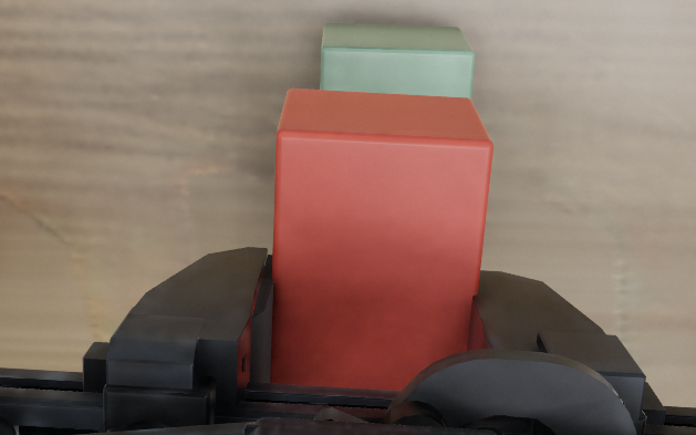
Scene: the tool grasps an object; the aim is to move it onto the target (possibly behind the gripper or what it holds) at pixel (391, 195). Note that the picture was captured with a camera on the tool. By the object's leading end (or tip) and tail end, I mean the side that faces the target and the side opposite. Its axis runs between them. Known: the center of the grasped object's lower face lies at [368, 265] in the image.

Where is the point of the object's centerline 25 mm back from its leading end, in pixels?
[371, 324]
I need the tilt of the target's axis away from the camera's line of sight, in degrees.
18°
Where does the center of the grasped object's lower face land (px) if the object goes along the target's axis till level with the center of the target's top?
[365, 197]
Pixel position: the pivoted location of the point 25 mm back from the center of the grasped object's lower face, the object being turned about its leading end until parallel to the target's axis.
[371, 326]
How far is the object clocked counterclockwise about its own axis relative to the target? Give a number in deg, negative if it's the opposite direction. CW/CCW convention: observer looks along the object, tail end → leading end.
-1
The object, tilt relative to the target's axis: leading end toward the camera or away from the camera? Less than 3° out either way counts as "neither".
neither
